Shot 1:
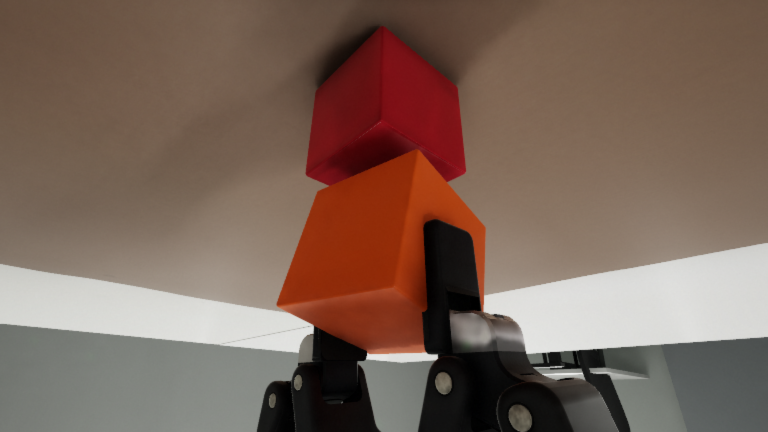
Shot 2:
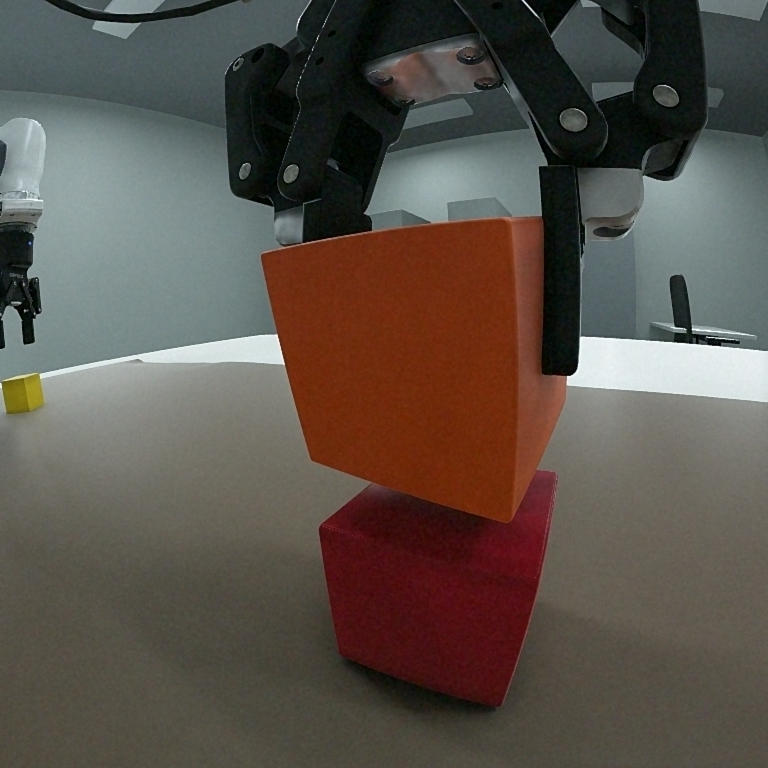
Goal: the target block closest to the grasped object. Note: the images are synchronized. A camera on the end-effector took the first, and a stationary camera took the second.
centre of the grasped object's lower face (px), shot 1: [401, 208]
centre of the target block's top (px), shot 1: [385, 175]
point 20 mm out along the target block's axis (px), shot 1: [384, 218]
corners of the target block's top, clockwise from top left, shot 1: [303, 176], [380, 119], [468, 174], [388, 212]
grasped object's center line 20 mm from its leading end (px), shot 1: [393, 251]
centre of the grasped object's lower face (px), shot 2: [448, 432]
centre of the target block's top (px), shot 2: [455, 498]
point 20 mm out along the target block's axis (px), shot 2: [457, 420]
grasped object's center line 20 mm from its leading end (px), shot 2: [442, 356]
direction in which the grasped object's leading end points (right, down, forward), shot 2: [0.14, 0.91, 0.39]
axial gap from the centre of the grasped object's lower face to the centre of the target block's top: 15.0 mm
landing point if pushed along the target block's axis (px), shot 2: [447, 485]
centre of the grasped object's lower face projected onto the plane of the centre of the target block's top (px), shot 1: [401, 176]
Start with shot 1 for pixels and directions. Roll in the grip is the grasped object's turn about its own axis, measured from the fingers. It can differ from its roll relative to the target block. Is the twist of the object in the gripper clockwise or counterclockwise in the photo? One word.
clockwise
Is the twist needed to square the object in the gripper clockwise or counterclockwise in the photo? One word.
counterclockwise
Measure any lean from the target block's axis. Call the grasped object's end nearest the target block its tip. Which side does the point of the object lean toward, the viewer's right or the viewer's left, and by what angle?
The viewer's right, 9°
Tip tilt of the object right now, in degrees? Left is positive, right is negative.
-9°
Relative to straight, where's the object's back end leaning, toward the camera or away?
It's leaning toward the camera.
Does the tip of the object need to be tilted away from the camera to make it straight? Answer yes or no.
no
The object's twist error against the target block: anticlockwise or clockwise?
The twist error is clockwise.
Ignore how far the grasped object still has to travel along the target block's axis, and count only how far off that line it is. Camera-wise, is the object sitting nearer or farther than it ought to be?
farther
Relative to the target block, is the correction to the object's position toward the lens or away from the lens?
Toward the lens
